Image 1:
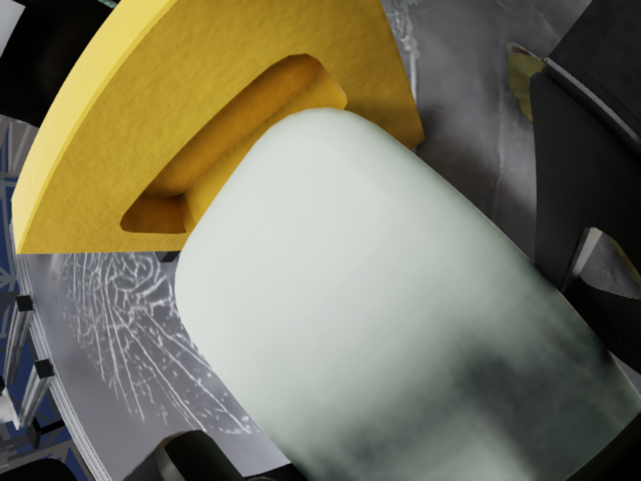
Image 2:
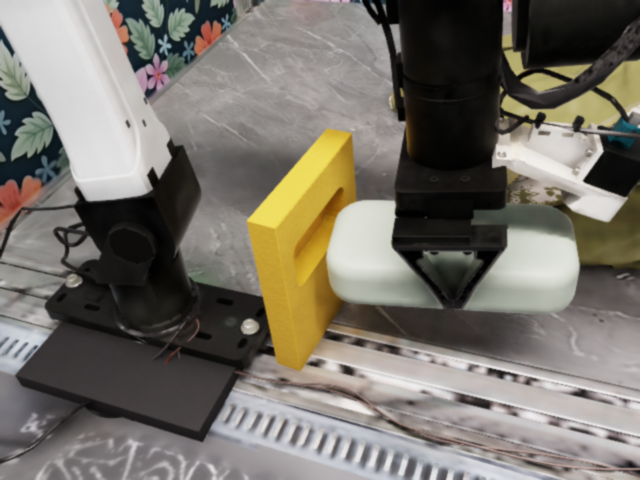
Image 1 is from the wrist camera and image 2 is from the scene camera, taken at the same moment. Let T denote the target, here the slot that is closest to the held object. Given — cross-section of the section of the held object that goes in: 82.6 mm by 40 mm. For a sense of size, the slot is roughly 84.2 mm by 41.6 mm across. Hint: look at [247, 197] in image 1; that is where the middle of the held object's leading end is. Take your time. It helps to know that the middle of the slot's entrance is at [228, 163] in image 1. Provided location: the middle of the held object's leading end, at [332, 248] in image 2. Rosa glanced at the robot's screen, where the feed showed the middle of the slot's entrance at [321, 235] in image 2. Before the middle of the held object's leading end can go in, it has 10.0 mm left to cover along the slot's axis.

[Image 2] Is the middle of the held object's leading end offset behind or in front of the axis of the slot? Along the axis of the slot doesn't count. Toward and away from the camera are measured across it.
Behind
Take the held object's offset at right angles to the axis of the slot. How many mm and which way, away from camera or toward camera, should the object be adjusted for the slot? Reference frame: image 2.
3.6 mm toward the camera.
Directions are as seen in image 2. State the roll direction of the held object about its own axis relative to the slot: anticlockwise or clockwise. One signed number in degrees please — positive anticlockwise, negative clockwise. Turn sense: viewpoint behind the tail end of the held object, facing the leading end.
-1
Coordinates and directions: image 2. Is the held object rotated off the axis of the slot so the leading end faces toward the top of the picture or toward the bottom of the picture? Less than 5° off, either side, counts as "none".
Down
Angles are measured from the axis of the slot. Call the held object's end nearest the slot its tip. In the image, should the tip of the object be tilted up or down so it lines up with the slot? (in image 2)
up
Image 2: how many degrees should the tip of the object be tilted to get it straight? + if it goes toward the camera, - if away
-10°
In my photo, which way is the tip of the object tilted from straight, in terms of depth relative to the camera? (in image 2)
Toward the camera
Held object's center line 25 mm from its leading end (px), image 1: [295, 249]
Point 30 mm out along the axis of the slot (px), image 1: [267, 244]
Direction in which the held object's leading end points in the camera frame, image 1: [-0.66, -0.68, 0.31]
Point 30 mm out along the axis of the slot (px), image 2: [357, 244]
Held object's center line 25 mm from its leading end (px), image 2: [365, 250]
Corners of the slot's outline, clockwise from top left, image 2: [343, 182], [346, 222], [298, 291], [292, 249]
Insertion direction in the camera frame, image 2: [-0.89, -0.24, 0.39]
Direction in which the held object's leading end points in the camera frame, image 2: [-0.97, -0.04, 0.22]
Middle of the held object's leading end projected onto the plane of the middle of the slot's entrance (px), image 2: [320, 245]
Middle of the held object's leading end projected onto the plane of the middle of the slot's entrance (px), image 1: [236, 173]
